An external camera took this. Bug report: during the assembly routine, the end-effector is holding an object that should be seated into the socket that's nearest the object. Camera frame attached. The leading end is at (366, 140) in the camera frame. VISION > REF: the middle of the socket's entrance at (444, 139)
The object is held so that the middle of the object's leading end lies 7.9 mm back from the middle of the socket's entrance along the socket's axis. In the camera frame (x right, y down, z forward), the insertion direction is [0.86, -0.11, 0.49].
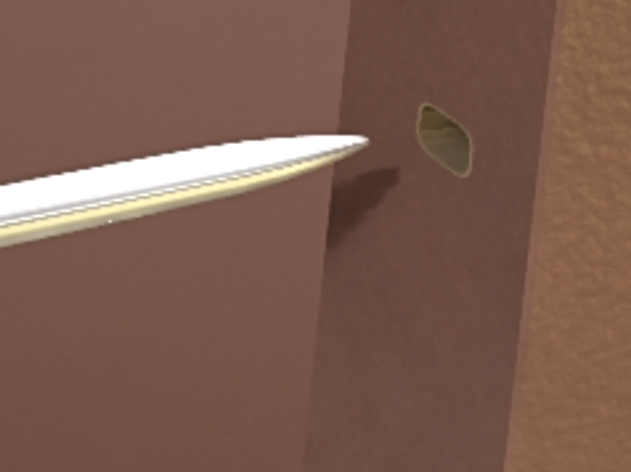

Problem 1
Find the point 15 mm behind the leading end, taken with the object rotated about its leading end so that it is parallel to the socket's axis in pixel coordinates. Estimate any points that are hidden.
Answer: (168, 165)
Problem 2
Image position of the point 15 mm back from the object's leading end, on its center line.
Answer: (184, 178)
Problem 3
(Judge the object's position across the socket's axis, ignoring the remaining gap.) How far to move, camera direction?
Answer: 3.3 mm away from the camera.
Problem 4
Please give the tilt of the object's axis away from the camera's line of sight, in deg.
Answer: 53
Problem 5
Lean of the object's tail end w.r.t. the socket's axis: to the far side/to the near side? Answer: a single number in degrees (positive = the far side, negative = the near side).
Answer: -7
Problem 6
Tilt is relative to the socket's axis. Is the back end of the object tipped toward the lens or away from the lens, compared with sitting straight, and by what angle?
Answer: Toward the lens, 7°
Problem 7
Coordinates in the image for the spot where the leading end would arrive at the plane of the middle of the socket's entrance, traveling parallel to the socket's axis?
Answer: (468, 127)
